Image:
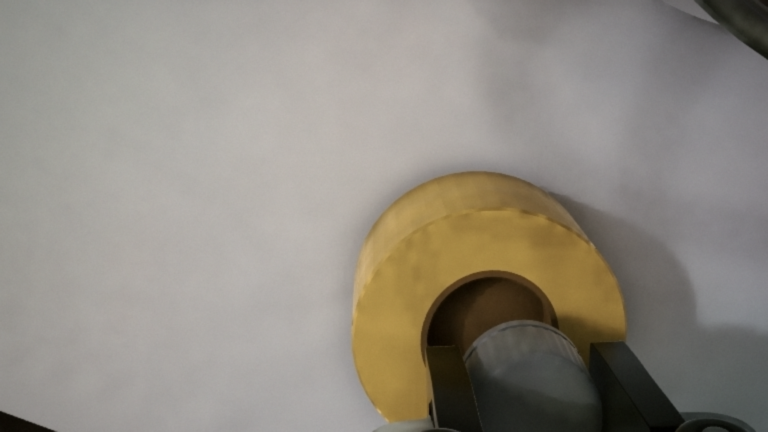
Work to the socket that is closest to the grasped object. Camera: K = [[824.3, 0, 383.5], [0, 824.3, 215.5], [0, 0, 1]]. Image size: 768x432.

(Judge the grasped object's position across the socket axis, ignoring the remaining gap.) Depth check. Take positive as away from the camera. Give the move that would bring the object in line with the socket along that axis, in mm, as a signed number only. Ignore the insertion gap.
-4.4

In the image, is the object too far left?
No

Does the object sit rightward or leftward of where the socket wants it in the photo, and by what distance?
Rightward, 3.1 mm

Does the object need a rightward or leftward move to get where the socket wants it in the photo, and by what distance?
Leftward, 3.1 mm

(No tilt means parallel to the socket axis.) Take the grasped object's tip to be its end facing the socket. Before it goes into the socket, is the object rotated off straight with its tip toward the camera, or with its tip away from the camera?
It's rotated with its tip away from the camera.
